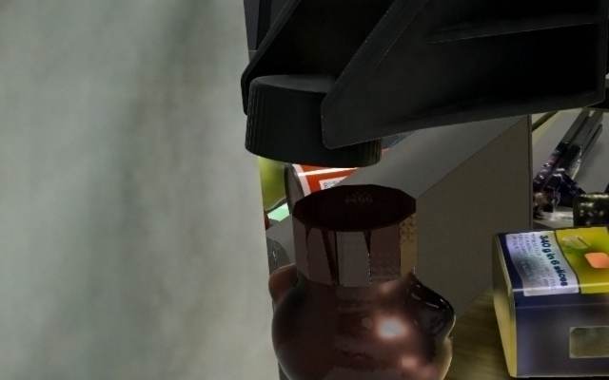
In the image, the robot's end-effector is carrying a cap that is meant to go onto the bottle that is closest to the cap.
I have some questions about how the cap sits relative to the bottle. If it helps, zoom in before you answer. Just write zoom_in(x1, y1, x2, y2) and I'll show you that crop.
zoom_in(160, 0, 470, 310)
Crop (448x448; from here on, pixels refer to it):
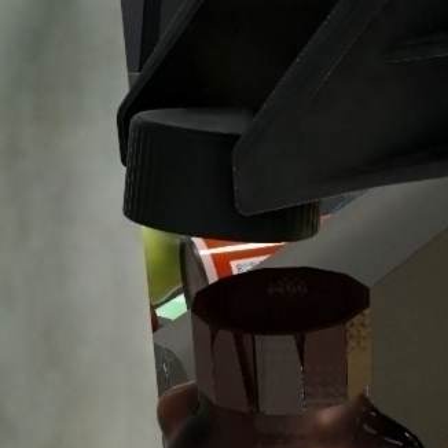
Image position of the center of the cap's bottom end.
[219, 223]
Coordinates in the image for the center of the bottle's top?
[281, 299]
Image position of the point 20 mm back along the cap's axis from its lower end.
[228, 121]
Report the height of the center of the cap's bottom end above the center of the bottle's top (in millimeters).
10.7 mm
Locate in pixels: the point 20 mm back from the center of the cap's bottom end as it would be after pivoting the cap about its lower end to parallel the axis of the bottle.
[212, 123]
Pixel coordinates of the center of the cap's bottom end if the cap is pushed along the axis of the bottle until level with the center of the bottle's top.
[223, 274]
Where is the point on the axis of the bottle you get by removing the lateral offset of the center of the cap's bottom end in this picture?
[278, 245]
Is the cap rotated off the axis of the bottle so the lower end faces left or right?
Left
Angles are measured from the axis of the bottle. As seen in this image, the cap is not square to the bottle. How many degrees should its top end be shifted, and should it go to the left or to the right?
9 degrees, to the left
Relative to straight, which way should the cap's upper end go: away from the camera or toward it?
Its upper end should go toward the camera.
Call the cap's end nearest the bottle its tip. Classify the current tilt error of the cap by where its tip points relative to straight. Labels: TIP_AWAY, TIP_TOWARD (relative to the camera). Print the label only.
TIP_TOWARD
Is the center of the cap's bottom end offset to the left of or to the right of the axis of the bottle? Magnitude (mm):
Left, 10.8 mm
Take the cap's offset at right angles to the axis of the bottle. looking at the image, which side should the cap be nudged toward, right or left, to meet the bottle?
right
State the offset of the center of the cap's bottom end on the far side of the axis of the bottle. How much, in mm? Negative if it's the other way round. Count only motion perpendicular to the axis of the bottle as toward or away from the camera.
14.7
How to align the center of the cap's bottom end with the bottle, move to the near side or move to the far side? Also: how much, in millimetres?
Near side, 14.7 mm
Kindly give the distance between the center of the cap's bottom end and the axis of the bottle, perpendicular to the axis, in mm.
18.2 mm
